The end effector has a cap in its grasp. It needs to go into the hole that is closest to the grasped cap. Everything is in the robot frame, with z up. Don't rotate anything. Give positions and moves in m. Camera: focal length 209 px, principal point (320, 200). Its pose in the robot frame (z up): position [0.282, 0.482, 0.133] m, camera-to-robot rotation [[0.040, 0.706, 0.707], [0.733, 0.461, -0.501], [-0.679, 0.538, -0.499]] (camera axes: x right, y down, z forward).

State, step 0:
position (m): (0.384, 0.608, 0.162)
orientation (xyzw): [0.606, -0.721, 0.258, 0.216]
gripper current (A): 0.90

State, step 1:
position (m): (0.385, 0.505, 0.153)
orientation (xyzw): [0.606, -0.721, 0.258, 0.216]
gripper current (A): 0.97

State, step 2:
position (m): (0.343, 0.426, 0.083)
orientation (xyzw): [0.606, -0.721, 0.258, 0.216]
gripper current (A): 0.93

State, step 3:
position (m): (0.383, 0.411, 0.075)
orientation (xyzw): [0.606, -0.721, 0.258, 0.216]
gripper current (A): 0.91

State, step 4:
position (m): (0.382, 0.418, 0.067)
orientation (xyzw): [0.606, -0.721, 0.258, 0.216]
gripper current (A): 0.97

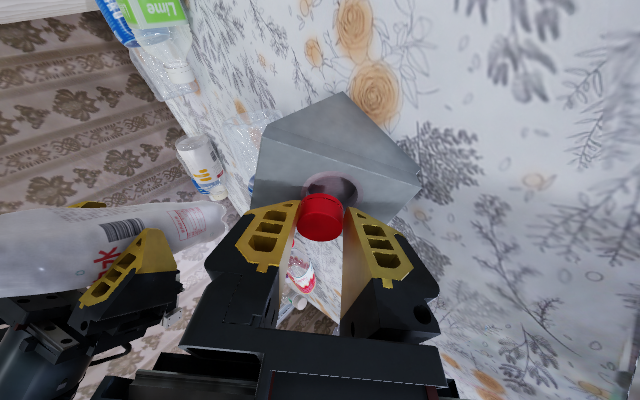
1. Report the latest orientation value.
[0.606, -0.721, 0.258, 0.216]
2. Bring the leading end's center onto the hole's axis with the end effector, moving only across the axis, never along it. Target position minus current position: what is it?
(-0.006, 0.005, -0.005)
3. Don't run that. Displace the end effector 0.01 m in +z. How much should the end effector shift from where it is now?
(0.000, 0.000, 0.010)
